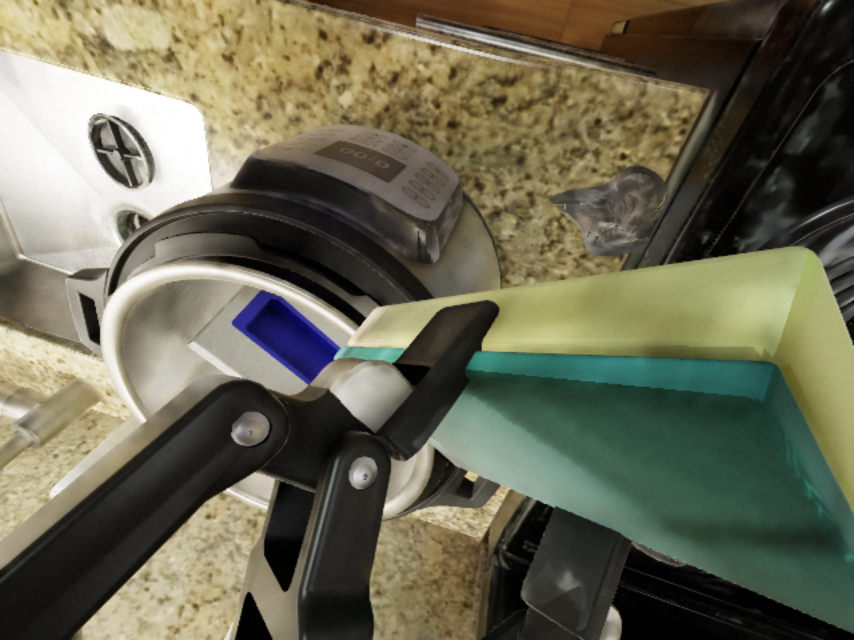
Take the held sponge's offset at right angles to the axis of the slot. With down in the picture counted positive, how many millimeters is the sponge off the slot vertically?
23 mm
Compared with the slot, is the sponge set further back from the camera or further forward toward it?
Further forward
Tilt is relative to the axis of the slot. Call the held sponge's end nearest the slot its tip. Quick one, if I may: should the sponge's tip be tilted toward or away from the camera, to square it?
Toward
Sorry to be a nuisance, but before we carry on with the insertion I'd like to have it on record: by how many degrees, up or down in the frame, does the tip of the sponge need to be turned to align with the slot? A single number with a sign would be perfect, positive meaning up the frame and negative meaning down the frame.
-4°
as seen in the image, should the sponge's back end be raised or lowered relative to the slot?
it should be raised.
